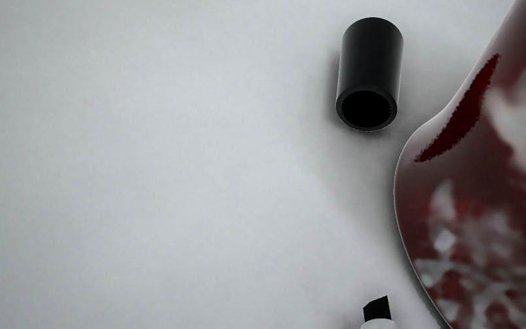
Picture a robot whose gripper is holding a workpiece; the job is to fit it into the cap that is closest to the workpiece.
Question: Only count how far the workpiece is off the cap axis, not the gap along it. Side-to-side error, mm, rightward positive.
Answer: 6.0 mm

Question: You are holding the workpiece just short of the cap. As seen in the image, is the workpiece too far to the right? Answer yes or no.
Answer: Yes

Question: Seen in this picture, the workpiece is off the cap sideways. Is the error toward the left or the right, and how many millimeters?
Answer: Toward the right, 6.0 mm

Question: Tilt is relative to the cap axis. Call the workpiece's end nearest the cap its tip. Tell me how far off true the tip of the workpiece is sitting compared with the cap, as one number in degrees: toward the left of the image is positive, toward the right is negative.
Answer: 12°

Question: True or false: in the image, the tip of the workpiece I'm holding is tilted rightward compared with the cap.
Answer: False

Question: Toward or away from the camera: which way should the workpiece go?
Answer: Away from the camera

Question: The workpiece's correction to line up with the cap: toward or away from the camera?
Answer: Away
